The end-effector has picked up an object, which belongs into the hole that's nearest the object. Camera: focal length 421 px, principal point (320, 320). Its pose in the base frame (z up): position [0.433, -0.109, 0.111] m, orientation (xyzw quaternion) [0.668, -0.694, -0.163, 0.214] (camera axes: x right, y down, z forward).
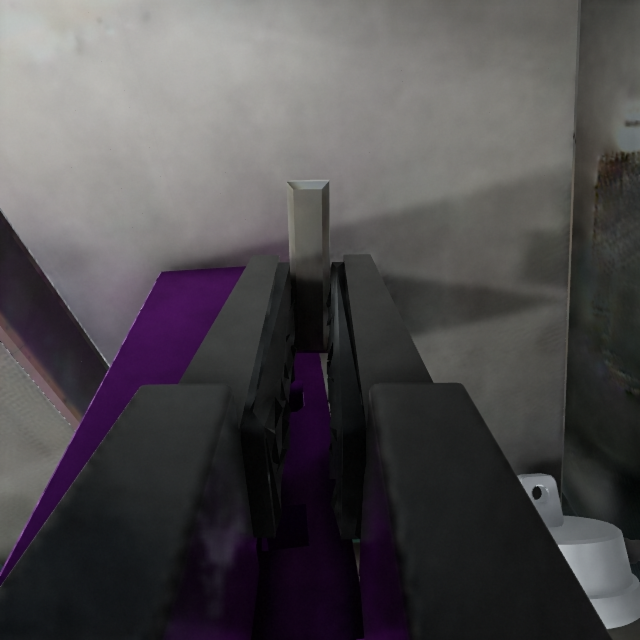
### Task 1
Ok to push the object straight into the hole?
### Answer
Not yet. Tilt the object's tail end 10° nearer to the camera, pivoting on its leading end. Roll it 8° anticlockwise, as seen from its tail end. Move the object 5.9 mm to the left and 3.6 mm nearer to the camera. Then push it straight in.
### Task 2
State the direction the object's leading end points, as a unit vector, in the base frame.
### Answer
[-0.98, 0.02, 0.18]
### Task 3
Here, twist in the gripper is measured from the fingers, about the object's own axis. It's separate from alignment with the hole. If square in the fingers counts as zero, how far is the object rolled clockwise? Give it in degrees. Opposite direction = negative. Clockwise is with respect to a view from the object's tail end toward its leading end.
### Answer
2
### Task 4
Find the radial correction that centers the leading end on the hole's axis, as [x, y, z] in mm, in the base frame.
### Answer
[0.0, 5.8, 3.7]
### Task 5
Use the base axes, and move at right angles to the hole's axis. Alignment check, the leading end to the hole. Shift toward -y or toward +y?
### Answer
+y
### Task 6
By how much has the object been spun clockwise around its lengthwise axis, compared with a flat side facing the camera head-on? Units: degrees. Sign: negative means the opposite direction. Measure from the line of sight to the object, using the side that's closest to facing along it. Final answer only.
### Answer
4
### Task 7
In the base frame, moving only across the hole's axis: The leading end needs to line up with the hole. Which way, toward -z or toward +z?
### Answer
+z
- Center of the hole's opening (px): (280, 396)
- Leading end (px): (312, 347)
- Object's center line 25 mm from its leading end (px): (308, 192)
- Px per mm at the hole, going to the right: 6.0
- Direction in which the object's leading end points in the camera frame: [0.01, 0.93, 0.35]
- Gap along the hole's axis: 7.0 mm
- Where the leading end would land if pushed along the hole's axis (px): (313, 380)
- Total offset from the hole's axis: 6.9 mm
